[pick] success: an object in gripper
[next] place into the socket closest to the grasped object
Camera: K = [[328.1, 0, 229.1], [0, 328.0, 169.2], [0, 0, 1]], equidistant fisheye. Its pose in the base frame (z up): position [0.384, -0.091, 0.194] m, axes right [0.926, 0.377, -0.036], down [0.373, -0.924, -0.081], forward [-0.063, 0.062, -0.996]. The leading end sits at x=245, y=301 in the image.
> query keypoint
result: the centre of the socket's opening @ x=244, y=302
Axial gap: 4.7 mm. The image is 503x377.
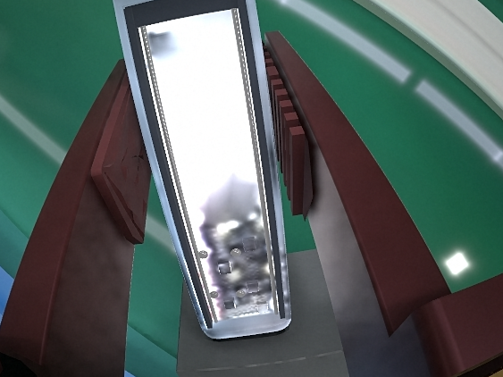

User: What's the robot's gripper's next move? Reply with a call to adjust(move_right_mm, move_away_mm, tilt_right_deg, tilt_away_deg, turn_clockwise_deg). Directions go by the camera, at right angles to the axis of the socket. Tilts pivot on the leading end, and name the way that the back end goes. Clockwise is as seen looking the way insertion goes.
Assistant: adjust(-0.5, 3.3, 2, -6, 0)
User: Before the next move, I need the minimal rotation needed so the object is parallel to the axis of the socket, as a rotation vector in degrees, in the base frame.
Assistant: [5, 4, -2]
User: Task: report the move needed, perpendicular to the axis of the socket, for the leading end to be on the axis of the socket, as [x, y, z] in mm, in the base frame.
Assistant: [-1.4, 1.3, -2.7]
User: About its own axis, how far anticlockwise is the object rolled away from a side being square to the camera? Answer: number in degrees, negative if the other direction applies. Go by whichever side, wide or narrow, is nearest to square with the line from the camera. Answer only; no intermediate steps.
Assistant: -4
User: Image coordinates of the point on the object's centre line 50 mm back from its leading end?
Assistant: x=221, y=178
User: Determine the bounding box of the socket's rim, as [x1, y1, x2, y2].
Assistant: [203, 266, 291, 343]
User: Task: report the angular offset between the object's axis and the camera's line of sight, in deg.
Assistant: 44°
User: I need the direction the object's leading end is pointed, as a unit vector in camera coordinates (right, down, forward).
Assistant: [0.16, 0.90, 0.39]
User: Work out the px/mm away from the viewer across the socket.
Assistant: 2.0
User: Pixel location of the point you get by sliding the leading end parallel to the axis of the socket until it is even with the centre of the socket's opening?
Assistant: x=246, y=309
